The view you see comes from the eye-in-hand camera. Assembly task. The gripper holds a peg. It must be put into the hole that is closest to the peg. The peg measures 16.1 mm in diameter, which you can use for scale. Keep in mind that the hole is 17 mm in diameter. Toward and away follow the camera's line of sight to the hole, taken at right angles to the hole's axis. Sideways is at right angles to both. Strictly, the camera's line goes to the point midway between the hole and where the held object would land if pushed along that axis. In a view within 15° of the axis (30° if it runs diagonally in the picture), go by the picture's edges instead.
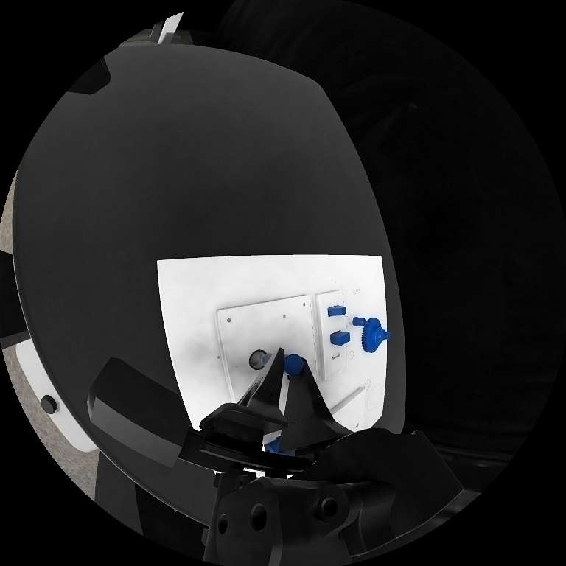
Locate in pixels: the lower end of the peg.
(270, 360)
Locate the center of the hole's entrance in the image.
(258, 360)
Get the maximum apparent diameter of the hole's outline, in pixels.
17 px
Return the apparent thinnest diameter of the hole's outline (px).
14 px
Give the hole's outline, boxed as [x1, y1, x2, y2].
[250, 351, 266, 368]
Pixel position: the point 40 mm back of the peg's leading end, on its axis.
(288, 364)
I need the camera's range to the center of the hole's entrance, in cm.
20.2 cm
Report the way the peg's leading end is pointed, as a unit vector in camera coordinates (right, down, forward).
[-0.39, 0.29, 0.87]
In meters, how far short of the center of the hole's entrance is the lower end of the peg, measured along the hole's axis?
0.0145 m
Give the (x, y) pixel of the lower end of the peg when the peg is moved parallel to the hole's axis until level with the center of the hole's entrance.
(262, 357)
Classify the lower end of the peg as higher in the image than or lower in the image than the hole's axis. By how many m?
Higher, 0.0043 m
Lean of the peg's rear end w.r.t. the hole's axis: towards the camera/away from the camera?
Towards
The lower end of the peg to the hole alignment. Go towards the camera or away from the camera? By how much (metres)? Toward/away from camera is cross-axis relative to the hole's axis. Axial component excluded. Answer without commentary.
Towards, 0.0028 m
